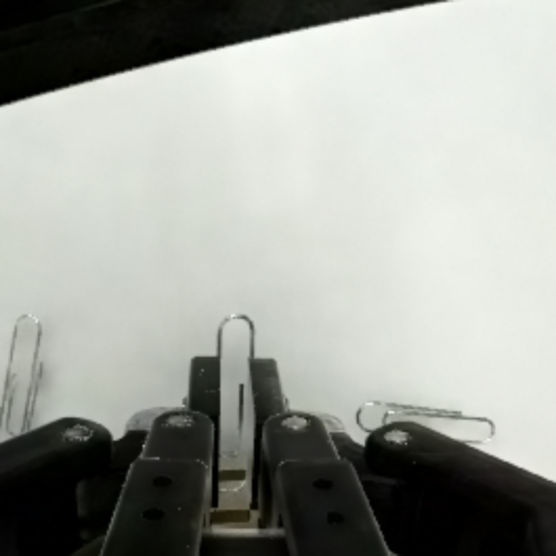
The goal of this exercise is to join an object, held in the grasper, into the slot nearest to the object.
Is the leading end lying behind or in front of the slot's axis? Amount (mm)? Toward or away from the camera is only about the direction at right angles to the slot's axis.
0.5 mm behind
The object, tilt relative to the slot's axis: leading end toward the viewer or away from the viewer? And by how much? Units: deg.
6° toward
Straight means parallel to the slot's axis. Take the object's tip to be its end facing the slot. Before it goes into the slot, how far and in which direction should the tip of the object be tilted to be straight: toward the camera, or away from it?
6° away from the camera
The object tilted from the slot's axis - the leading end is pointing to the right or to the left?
left
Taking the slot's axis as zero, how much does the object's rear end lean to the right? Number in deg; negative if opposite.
4
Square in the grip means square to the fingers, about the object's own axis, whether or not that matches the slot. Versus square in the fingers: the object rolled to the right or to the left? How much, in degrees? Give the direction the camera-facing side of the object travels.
11° right
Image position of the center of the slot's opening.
(222, 516)
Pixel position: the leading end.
(229, 494)
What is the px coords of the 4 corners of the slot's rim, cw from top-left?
(193, 511), (250, 508), (251, 522), (193, 525)
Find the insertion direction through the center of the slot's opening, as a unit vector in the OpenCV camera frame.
[0.08, 0.95, 0.31]
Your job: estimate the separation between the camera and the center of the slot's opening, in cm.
19.8 cm
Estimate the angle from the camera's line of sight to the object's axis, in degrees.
59
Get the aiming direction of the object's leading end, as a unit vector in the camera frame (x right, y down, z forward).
[0.00, 0.98, 0.21]
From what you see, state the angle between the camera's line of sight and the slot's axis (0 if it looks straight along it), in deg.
51
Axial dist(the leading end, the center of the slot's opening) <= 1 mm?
no
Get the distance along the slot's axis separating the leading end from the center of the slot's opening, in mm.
7.2
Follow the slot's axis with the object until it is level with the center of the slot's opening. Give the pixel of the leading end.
(230, 515)
